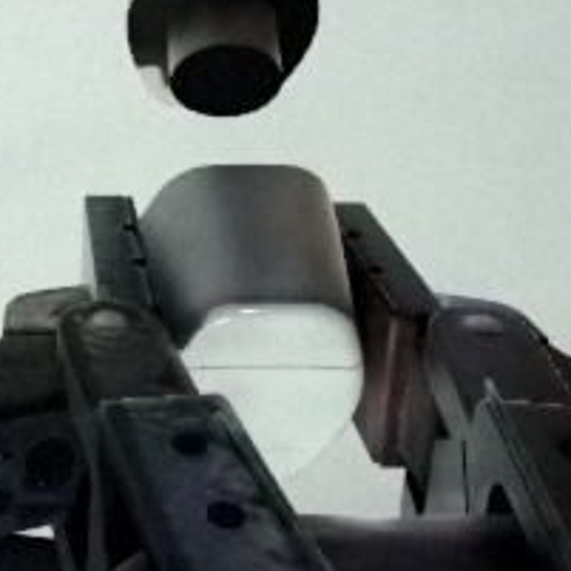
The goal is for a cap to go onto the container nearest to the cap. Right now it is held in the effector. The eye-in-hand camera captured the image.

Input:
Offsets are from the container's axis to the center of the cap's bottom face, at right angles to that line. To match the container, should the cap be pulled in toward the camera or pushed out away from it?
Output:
Pulled in
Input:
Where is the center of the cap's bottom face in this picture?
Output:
[228, 267]
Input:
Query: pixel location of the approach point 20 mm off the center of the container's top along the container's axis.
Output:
[233, 184]
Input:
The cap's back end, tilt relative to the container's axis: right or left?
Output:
right
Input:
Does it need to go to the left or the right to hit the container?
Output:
right
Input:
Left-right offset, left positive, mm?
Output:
2 mm
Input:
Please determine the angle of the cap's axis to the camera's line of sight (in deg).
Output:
54 degrees
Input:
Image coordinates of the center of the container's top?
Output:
[226, 82]
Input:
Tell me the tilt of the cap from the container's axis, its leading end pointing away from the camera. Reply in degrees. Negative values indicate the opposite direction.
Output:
5
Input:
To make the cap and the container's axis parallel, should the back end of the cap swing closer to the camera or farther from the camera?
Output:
farther
